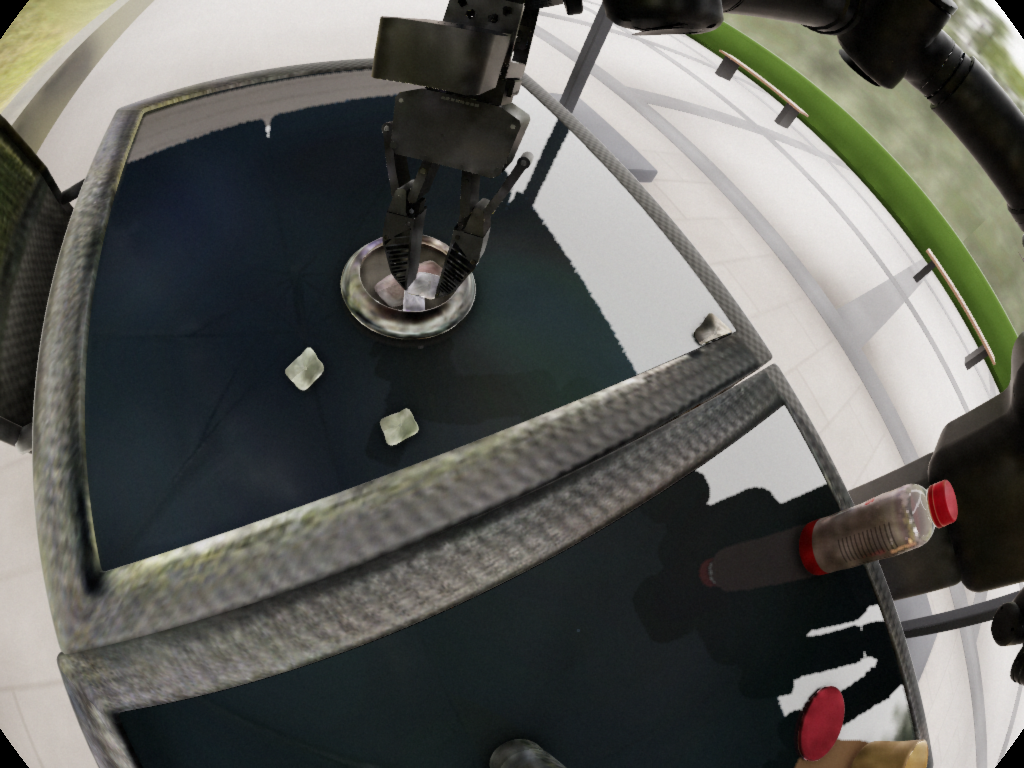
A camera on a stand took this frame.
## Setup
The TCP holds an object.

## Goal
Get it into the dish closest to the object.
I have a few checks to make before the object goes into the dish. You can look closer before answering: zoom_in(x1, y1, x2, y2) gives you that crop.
zoom_in(300, 180, 520, 400)
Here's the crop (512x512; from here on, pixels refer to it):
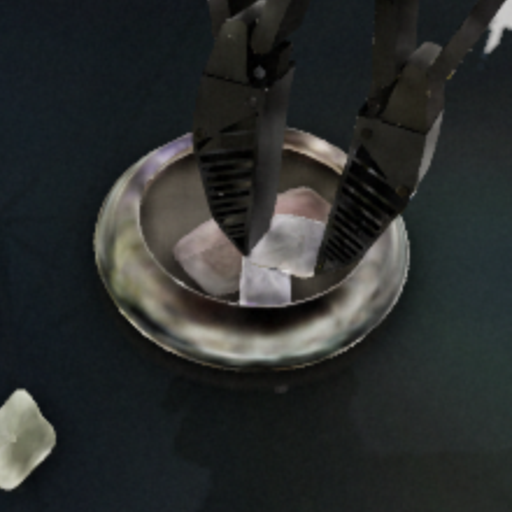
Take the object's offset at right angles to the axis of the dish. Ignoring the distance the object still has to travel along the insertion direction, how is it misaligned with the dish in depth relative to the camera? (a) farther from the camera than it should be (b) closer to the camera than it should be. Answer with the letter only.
b
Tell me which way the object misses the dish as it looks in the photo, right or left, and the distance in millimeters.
Right, 15 millimeters
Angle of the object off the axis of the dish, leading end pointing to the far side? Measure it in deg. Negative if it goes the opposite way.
-8
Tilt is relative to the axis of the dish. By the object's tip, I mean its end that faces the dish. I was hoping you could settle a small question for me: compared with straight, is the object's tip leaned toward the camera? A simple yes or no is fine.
Yes
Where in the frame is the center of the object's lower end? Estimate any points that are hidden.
(293, 247)
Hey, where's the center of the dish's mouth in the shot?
(256, 210)
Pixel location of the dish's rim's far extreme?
(271, 131)
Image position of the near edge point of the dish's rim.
(240, 304)
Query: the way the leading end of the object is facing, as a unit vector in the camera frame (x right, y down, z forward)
[-0.25, 0.59, 0.77]
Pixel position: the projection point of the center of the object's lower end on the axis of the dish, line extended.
(259, 190)
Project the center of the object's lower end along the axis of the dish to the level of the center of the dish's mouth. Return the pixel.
(289, 267)
